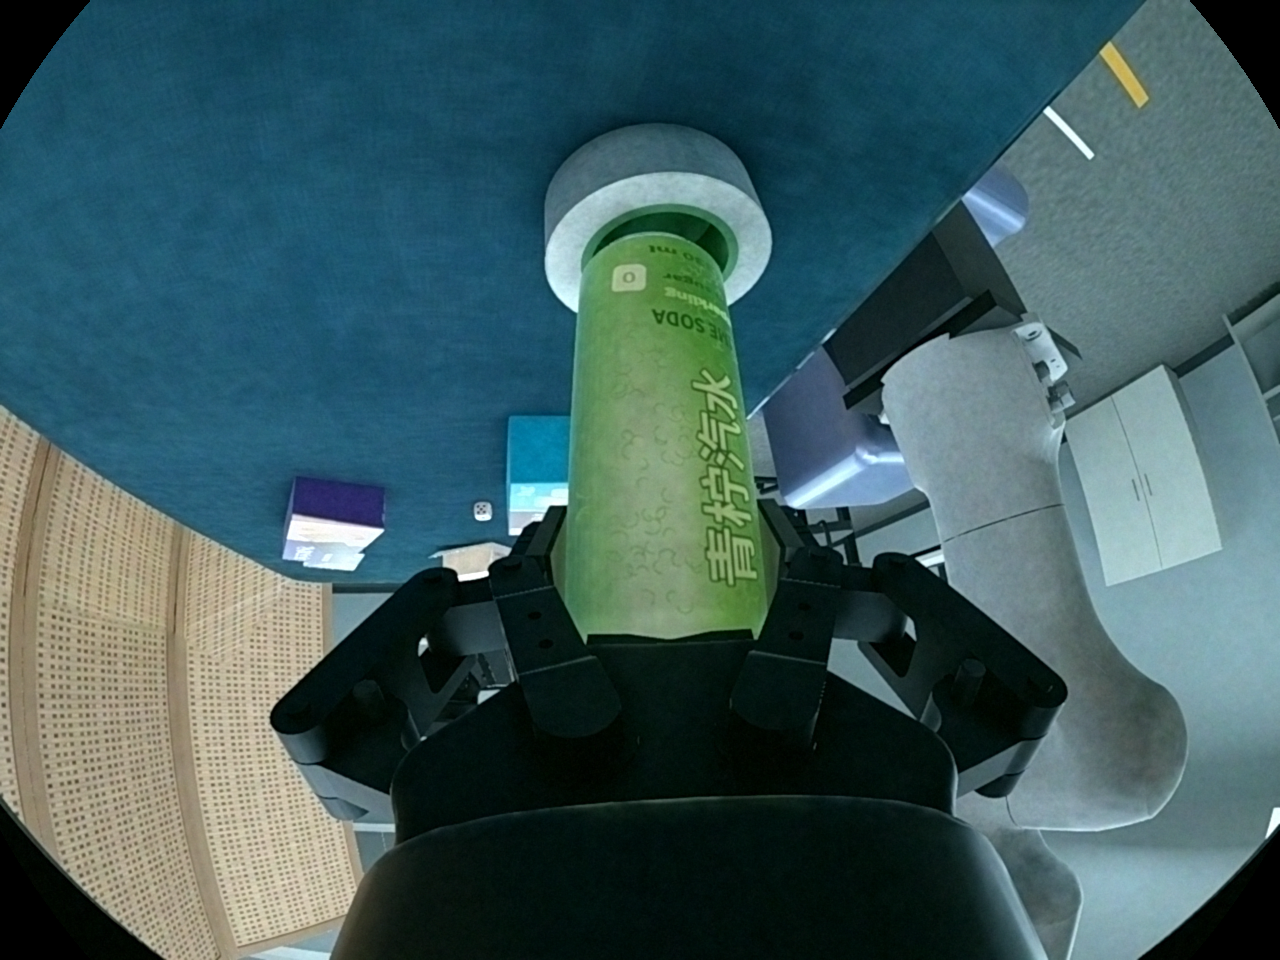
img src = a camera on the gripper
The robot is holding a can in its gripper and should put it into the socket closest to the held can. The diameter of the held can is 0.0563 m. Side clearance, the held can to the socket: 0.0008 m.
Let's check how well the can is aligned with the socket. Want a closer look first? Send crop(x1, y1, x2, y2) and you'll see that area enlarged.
crop(210, 90, 870, 750)
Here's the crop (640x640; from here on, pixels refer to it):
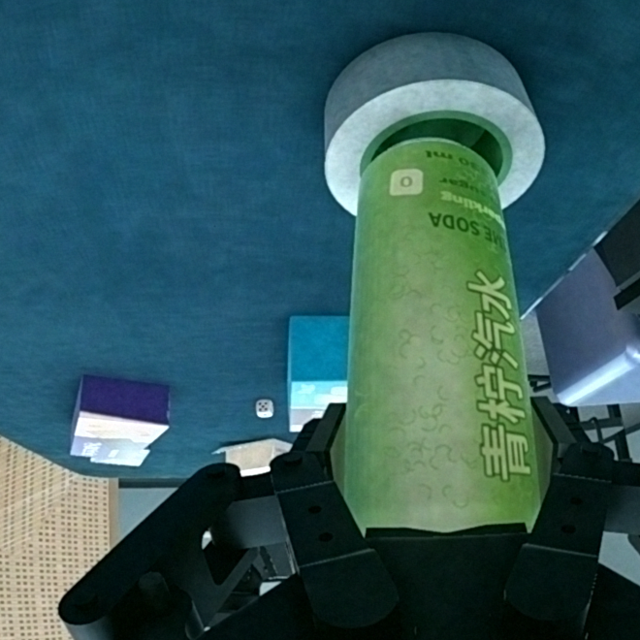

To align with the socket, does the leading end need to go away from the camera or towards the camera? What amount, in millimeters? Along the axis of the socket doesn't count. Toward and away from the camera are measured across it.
away, 2.9 mm

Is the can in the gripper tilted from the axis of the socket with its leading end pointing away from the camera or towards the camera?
away

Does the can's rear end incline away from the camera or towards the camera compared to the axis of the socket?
towards

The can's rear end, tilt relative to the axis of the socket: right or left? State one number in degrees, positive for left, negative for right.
5

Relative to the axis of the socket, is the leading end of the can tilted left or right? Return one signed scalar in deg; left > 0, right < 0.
-5
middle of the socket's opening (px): (437, 168)
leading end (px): (427, 182)
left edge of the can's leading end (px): (368, 190)
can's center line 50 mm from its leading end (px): (432, 278)
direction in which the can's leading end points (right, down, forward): [-0.02, -0.91, 0.41]
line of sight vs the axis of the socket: 47 degrees
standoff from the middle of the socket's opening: 10.0 mm
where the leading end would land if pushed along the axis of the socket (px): (424, 165)
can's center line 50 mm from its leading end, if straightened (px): (445, 285)
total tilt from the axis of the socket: 8 degrees
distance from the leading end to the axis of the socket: 5.8 mm
